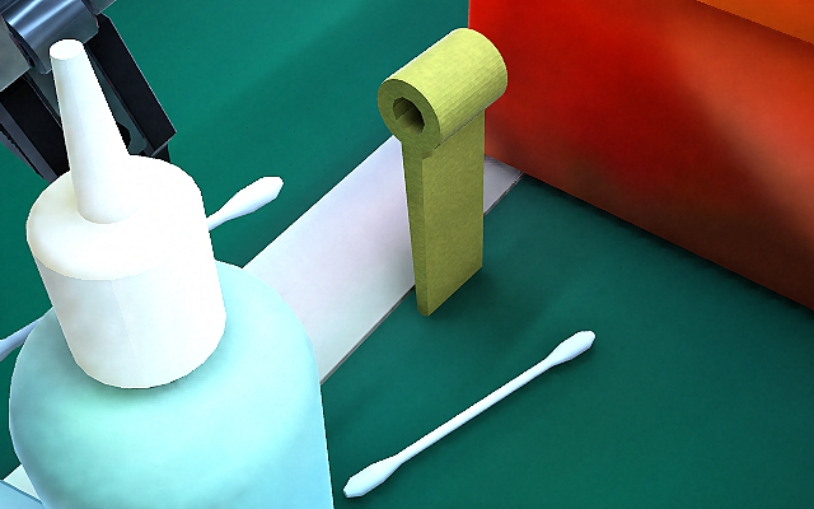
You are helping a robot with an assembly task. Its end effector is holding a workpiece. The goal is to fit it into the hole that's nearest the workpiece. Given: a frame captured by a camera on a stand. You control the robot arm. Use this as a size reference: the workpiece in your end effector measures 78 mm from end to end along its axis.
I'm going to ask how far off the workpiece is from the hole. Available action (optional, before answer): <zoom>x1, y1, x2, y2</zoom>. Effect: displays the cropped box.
<zoom>160, 0, 530, 370</zoom>
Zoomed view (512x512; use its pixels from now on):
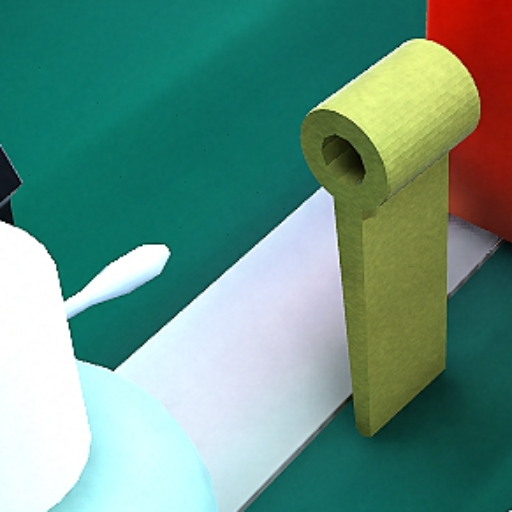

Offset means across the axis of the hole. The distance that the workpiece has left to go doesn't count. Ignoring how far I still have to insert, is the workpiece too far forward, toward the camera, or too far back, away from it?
It's too far back.

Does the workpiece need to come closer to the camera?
Yes.

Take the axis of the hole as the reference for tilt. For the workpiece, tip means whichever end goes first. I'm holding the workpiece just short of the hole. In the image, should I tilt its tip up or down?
Up

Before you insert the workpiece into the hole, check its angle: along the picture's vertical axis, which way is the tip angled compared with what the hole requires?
Down

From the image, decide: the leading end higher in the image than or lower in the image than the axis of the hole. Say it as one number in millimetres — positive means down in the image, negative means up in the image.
-5.3

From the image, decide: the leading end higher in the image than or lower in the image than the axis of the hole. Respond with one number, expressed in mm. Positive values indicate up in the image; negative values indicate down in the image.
5.3

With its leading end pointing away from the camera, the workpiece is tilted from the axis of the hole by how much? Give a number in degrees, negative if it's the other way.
-3
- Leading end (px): [165, 250]
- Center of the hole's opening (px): [343, 160]
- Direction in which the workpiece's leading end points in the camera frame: [0.72, -0.50, 0.48]
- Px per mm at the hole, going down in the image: 6.3
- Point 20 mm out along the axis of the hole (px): [258, 225]
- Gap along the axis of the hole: 33.3 mm
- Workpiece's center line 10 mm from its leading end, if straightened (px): [117, 286]
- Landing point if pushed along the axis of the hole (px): [311, 142]
